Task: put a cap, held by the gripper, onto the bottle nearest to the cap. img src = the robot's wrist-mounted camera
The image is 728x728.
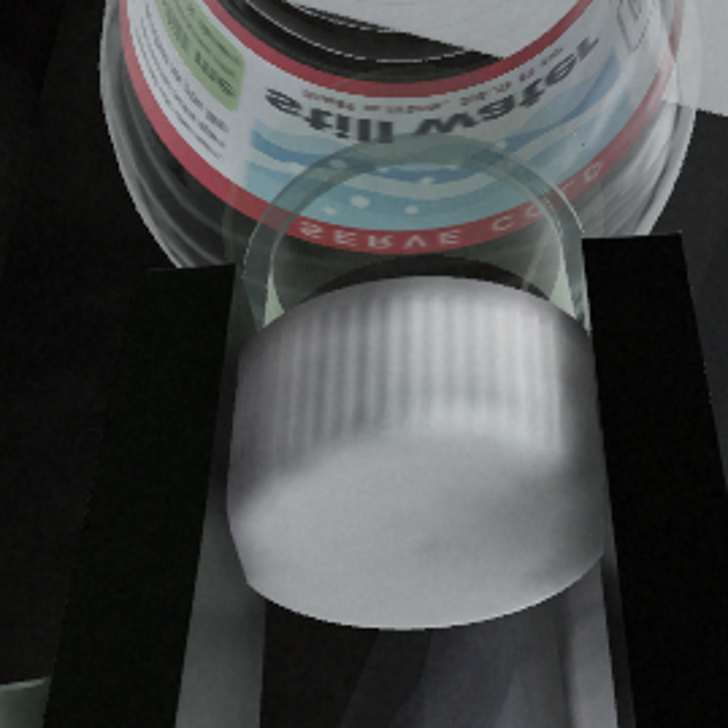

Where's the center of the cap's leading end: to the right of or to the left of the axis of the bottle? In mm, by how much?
Left, 0.2 mm
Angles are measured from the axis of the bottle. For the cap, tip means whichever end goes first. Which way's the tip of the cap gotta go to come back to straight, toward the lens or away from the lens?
Away
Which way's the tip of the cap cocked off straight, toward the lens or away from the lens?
Toward
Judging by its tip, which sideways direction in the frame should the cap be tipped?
Left
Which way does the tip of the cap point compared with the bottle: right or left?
Right
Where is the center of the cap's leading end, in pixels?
x=419, y=391
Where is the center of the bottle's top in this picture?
x=418, y=289
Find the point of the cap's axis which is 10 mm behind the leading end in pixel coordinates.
x=421, y=527
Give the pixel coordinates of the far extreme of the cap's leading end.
x=425, y=488
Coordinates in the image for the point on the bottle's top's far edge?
x=424, y=422
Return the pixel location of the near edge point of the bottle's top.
x=412, y=141
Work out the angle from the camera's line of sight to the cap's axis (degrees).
58°
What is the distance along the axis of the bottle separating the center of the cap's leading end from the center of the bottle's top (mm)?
11.5 mm
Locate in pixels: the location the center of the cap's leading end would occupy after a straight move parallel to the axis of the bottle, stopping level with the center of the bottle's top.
x=415, y=287
